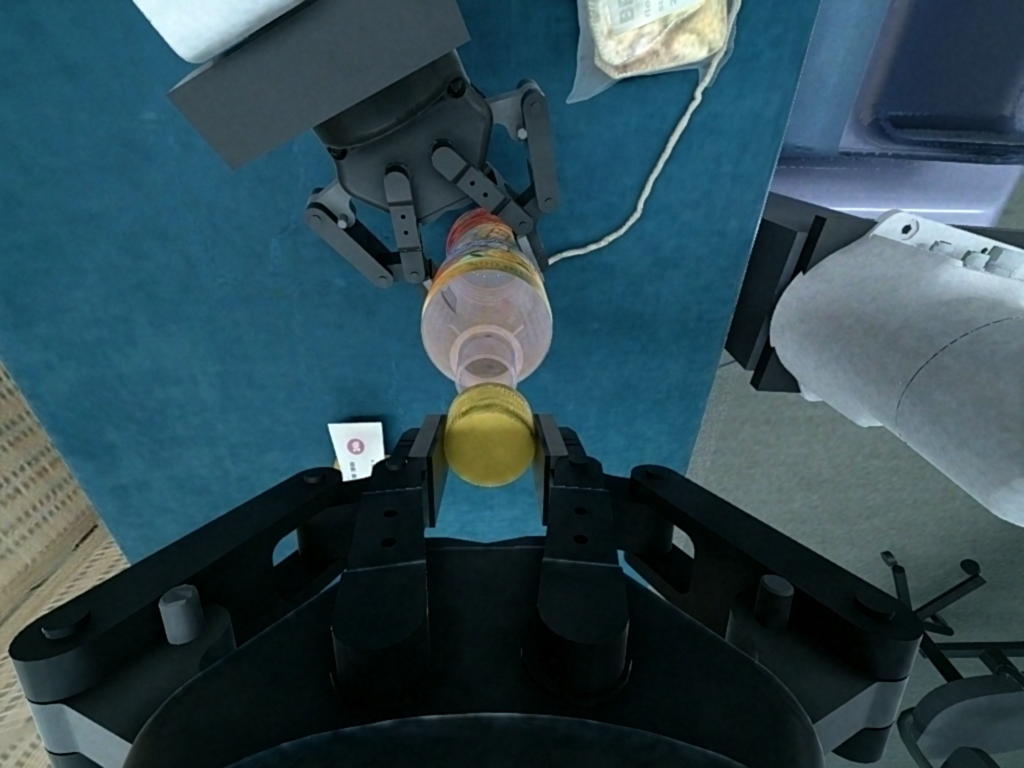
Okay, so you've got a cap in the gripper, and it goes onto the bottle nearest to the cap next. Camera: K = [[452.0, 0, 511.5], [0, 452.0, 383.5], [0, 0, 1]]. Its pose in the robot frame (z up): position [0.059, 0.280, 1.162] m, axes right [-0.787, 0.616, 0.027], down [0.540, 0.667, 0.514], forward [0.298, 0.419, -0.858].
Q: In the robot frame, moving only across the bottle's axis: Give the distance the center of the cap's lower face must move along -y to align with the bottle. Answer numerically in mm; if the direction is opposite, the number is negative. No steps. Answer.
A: +2.7
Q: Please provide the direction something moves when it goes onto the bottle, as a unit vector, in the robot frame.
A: [0.00, 0.00, -1.00]
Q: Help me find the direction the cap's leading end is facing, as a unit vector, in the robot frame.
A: [0.11, 0.12, -0.99]
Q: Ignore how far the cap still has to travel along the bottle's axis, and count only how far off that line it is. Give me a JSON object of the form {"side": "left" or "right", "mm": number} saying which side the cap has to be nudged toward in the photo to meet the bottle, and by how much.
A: {"side": "left", "mm": 2.0}
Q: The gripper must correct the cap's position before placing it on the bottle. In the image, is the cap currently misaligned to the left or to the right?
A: To the right
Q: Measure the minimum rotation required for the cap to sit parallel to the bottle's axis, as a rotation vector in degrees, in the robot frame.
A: [-7, 6, 0]
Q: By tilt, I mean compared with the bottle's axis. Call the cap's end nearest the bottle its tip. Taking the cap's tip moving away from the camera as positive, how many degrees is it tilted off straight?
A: 9°
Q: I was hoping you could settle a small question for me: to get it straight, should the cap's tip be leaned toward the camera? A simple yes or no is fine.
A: Yes
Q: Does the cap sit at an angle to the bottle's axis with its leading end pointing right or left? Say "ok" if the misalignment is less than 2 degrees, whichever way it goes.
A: ok
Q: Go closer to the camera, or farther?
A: Closer.
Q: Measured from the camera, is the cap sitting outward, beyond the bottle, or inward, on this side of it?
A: Outward
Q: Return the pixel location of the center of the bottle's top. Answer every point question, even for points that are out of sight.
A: [486, 381]
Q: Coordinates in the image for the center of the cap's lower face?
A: [490, 421]
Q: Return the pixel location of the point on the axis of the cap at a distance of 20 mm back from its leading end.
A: [489, 449]
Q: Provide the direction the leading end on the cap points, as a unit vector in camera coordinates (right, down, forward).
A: [-0.04, -0.37, 0.93]
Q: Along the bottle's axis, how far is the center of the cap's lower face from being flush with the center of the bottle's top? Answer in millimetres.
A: 24.8 mm
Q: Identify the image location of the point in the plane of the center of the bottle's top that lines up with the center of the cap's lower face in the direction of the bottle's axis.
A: [490, 385]
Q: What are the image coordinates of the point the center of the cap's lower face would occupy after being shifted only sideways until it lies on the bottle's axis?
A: [484, 417]
